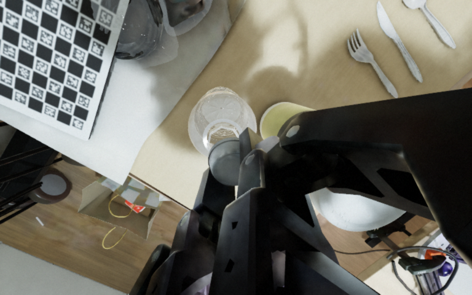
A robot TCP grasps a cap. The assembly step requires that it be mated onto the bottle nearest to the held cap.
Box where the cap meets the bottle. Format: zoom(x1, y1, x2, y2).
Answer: zoom(180, 100, 280, 200)
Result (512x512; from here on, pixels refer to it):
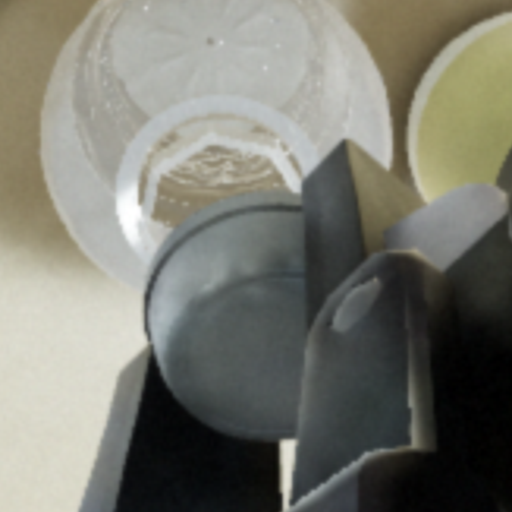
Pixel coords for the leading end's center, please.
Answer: x=268, y=299
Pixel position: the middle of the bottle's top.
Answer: x=225, y=219
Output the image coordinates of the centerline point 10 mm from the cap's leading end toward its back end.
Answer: x=277, y=349
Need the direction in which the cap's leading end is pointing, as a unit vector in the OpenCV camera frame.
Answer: [-0.11, -0.51, 0.85]
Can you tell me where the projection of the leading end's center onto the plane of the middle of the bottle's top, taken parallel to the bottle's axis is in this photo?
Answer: x=258, y=240
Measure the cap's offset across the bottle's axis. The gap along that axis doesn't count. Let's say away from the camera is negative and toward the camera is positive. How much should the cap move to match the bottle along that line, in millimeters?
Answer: +4 mm
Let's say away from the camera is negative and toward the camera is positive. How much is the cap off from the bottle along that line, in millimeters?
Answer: -4 mm
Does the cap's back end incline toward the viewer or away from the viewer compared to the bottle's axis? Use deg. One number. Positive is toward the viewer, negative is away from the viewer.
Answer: -11.2
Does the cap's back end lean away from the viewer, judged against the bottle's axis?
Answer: yes
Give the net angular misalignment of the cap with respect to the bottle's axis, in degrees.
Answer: 11.2
